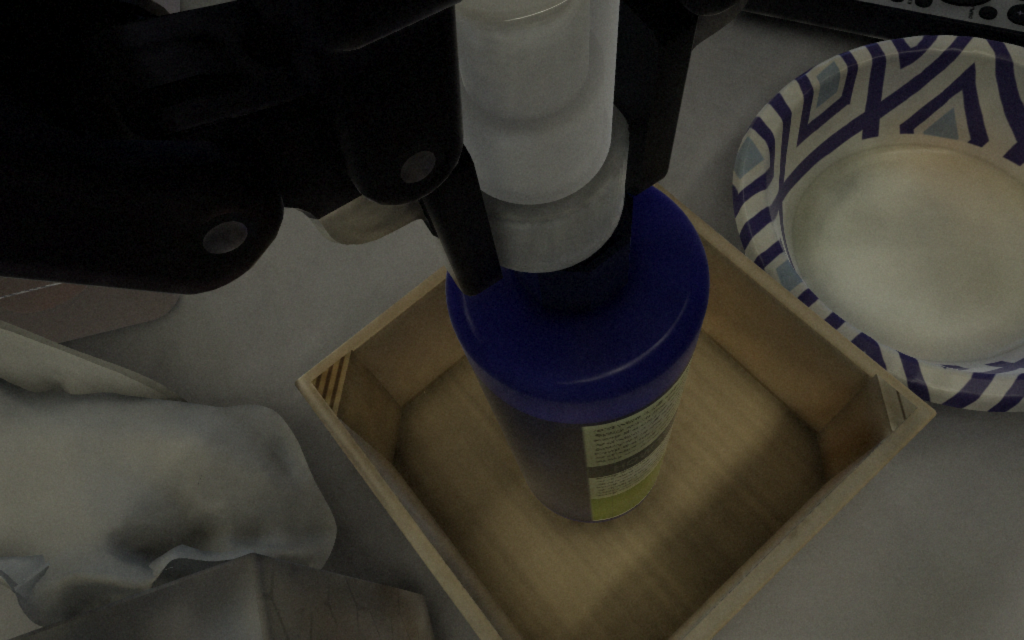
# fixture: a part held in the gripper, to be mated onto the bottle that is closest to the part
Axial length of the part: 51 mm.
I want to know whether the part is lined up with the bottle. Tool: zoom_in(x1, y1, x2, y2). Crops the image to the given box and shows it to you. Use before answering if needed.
zoom_in(310, 0, 730, 420)
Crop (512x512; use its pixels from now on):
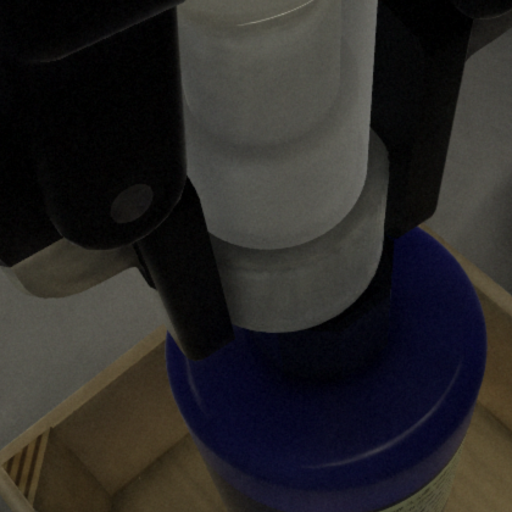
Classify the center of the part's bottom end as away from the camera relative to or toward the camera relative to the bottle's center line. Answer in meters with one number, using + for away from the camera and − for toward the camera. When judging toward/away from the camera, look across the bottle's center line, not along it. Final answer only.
0.003
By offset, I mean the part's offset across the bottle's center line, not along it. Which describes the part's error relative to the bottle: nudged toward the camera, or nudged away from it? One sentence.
It's nudged away from the camera.
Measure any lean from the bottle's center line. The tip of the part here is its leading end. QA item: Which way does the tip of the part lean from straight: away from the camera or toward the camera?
The tip leans 5.3° away from the camera.
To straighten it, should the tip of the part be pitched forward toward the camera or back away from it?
The tip should be pitched forward toward the camera.
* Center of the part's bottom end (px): (278,238)
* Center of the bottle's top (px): (315,264)
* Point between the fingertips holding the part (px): (277,238)
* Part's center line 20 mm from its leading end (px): (269,150)
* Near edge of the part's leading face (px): (289,332)
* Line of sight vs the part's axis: 29.6°
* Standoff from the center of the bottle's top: 0.003 m
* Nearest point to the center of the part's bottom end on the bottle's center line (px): (314,250)
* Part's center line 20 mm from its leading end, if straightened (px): (263,137)
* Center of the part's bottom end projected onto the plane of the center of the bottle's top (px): (281,252)
